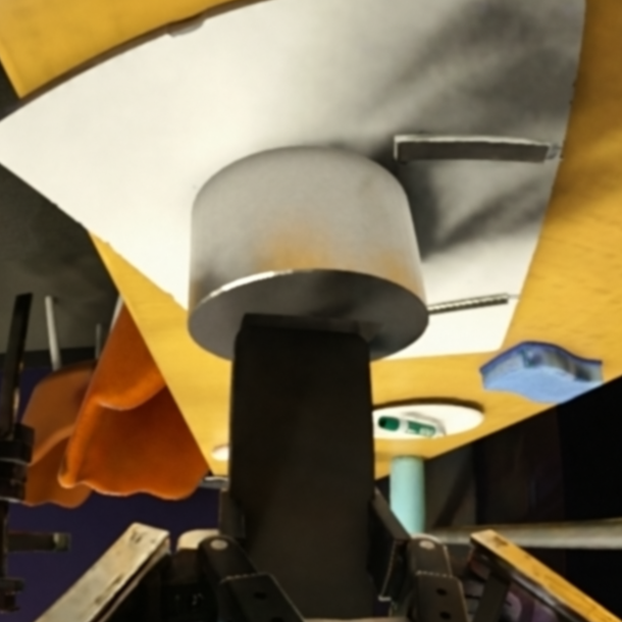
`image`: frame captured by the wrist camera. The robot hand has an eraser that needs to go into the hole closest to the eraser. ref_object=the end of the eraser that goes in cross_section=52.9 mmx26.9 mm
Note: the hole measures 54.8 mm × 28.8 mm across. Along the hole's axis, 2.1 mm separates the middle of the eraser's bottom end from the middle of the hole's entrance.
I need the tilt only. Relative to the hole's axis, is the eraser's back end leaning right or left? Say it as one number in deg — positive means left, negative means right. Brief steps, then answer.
Leading end at (297, 341)
50 mm back along its center line: (298, 465)
If it were straight, that would be at (301, 466)
The difference has a component of 2.3 px left
At about 2.67 px/mm, that's 2.3 / 2.67 = 0.9 mm
Its back end leans asin(0.9 / 50) = 1° that way, so its leading end points right
Answer: 1
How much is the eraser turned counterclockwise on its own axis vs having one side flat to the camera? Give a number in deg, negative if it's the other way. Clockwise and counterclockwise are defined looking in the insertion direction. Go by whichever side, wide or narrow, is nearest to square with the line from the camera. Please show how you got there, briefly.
Across its leading end, its midline runs from (239, 338) to (353, 345)
Square to the camera, that would run from (239, 342) to (355, 341)
So it's rolled about 11° clockwise
Answer: -11
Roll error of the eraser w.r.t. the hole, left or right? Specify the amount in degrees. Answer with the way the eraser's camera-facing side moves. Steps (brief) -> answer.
Across its leading end, its midline runs from (239, 338) to (353, 345)
Matched to the hole, that would run from (239, 337) to (352, 346)
So it's rolled about 1° left
Answer: 1° left
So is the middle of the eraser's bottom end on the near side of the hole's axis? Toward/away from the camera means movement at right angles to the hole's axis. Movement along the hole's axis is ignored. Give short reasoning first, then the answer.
Leading end at (297, 341), hole at (308, 332)
Gap along the axis ≈ 2.1 mm
Pushed straight in, it lands at (297, 336)
Its miss has a component of 3.9 px to the far side
Scale that way ≈ 0.99 px/mm
Offset = 3.9 / 0.99 = 3.9 mm
Answer: no
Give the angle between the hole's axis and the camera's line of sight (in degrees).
66
